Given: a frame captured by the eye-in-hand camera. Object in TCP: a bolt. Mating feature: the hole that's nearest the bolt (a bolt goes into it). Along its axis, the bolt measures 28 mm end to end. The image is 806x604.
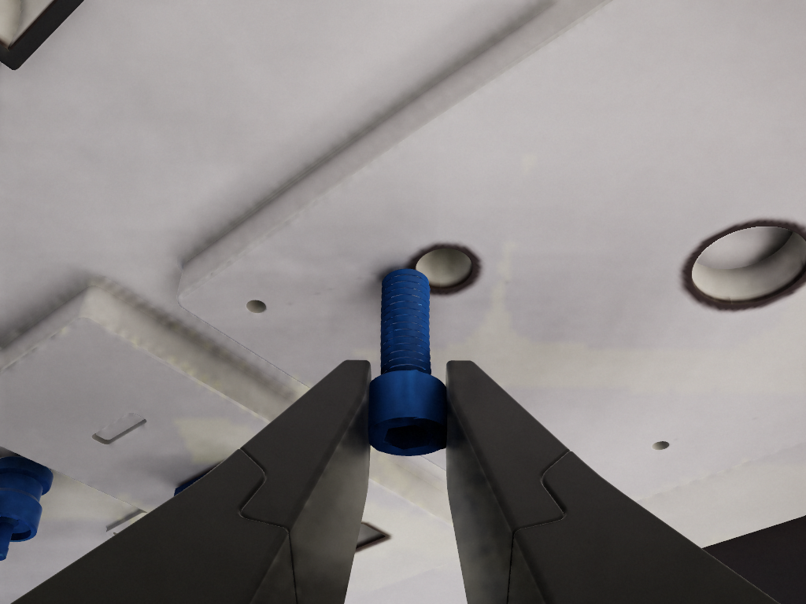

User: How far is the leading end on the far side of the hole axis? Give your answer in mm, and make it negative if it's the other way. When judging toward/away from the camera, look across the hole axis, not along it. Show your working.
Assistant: Leading end at (405, 283), hole at (443, 269)
Gap along the axis ≈ 1.2 mm
Pushed straight in, it lands at (405, 278)
Its miss has a component of 7.9 px further from the camera
Scale that way ≈ 4.18 px/mm
Offset = 7.9 / 4.18 = 1.9 mm
Answer: 1.9
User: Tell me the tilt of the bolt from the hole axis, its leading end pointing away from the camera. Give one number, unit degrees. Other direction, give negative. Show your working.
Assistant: If it were straight, the bolt would be seen about 48° from end-on
It's seen about 53° from end-on
Its rear end leans 53 - 48 = 5° further from the camera, so its leading end points nearer to the camera
Answer: -5
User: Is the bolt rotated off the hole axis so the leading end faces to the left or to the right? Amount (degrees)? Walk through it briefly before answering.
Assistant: Leading end at (405, 283)
20 mm back along its center line: (407, 390)
If it were straight, that would be at (404, 383)
The difference has a component of 2.3 px to the right
At about 6.72 px/mm, that's 2.3 / 6.72 = 0.3 mm
Its rear end leans asin(0.3 / 20) = 1° that way, so its leading end points to the left
Answer: left, 1 degree
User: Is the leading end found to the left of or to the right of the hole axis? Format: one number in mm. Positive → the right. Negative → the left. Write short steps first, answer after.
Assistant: Leading end at (405, 283), hole at (443, 269)
Gap along the axis ≈ 1.2 mm
Pushed straight in, it lands at (405, 278)
Its miss has a component of 37.9 px to the left
Scale that way ≈ 6.16 px/mm
Offset = 37.9 / 6.16 = 6.2 mm
Answer: -6.2
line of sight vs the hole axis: 47 degrees
